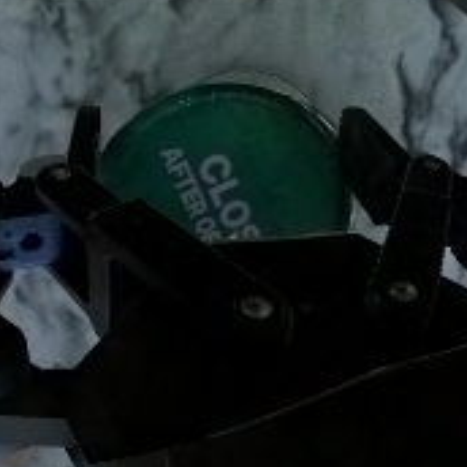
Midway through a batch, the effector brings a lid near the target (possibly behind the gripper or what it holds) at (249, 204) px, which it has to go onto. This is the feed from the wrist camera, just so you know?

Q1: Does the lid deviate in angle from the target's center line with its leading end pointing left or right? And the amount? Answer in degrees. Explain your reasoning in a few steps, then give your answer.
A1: Leading end at [219, 215]
10 mm back along its center line: [225, 225]
If it were straight, that would be at [219, 227]
The difference has a component of 6.2 px right
At about 3.25 px/mm, that's 6.2 / 3.25 = 1.9 mm
Its tail end leans asin(1.9 / 10) = 11° that way, so its leading end points left
Final answer: 11° left
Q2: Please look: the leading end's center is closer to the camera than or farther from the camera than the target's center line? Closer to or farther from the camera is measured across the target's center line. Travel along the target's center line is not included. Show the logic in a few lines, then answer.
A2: Leading end at [219, 215], target at [249, 204]
Gap along the axis ≈ 22.7 mm
Pushed straight on, it lands at [220, 191]
Its miss has a component of 14.6 px closer to the camera
Scale that way ≈ 2.54 px/mm
Offset = 14.6 / 2.54 = 5.7 mm
Final answer: Closer
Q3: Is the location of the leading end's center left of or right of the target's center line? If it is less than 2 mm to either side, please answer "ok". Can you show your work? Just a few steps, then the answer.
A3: Leading end at [219, 215], target at [249, 204]
Gap along the axis ≈ 22.7 mm
Pushed straight on, it lands at [220, 191]
Its miss has a component of 28.2 px left
Scale that way ≈ 2.72 px/mm
Offset = 28.2 / 2.72 = 10.4 mm
Final answer: Left
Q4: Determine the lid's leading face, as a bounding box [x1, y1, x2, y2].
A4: [84, 81, 343, 330]
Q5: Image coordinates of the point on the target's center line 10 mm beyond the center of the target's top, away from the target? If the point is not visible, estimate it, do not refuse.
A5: [250, 214]
